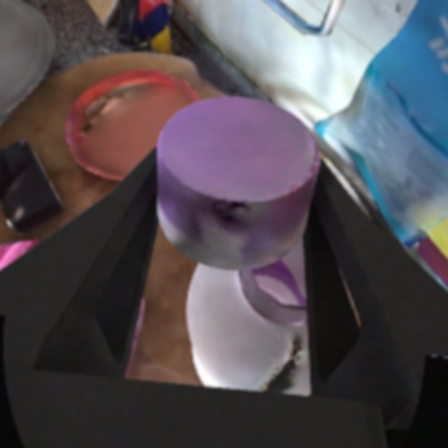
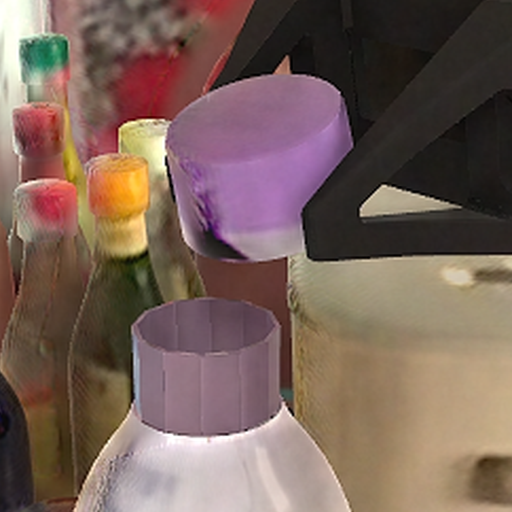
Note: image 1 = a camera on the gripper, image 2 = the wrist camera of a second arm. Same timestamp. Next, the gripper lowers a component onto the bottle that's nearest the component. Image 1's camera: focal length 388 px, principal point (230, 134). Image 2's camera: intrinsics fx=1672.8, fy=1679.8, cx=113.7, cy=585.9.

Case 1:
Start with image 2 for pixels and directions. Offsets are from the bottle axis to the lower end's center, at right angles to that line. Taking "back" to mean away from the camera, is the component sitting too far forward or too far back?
too far forward

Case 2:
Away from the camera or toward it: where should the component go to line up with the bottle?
Away from it

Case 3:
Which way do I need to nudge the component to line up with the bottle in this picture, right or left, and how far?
Left, 19 mm

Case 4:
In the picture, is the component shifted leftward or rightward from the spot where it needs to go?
It's shifted rightward.

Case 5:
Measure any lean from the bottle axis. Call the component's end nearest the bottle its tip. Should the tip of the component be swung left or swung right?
It should be swung left.

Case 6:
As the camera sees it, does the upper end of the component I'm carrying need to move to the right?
Yes

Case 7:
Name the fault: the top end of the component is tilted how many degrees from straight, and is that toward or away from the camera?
10 degrees toward the camera
